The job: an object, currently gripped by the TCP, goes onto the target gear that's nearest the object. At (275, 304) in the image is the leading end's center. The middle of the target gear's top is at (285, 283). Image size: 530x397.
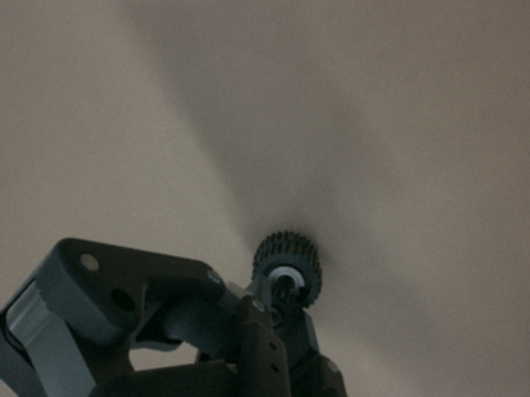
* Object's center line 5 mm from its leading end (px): (273, 310)
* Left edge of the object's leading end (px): (251, 297)
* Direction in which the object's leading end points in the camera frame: [0.18, -0.28, 0.94]
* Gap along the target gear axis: 2.8 mm
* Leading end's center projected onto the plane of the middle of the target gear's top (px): (275, 301)

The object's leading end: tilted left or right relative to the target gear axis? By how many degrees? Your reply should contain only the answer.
0°

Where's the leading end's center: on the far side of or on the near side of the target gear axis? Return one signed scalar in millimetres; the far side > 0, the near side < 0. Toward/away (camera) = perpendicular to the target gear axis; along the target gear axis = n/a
10.6

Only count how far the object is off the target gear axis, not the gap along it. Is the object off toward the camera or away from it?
away
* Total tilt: 0°
